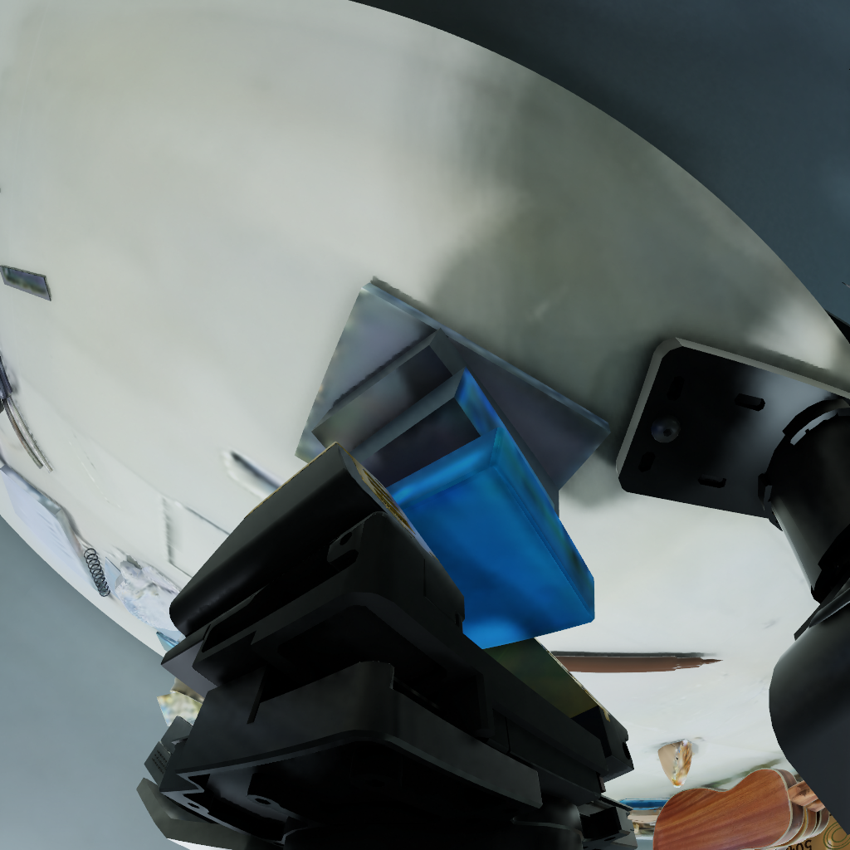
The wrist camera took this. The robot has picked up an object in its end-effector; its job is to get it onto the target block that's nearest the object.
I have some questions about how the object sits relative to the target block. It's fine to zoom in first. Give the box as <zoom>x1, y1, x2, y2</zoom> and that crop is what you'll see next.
<zoom>230, 270, 630, 670</zoom>
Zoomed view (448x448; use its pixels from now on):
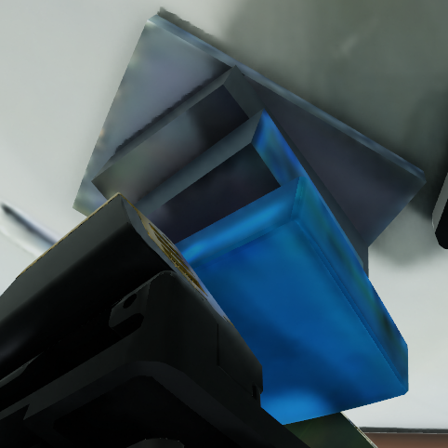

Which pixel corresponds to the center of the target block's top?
x=224, y=278

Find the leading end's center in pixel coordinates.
x=230, y=322

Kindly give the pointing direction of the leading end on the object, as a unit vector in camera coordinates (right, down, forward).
[0.25, -0.50, 0.83]

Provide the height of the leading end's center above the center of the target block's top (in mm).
13.4

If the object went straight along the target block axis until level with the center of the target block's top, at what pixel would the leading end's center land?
x=239, y=293

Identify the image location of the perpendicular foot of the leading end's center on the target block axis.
x=214, y=307

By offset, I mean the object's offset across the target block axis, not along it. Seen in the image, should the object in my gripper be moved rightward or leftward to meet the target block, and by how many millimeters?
Leftward, 6.1 mm

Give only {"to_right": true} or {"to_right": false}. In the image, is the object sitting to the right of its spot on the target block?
{"to_right": true}

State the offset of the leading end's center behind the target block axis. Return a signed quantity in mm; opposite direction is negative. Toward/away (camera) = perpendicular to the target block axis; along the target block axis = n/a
+4.6

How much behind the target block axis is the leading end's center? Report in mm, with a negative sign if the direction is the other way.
+4.6

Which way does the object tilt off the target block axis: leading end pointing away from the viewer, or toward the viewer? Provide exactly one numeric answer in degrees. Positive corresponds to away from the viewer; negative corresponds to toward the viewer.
0

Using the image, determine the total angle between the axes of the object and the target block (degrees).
1
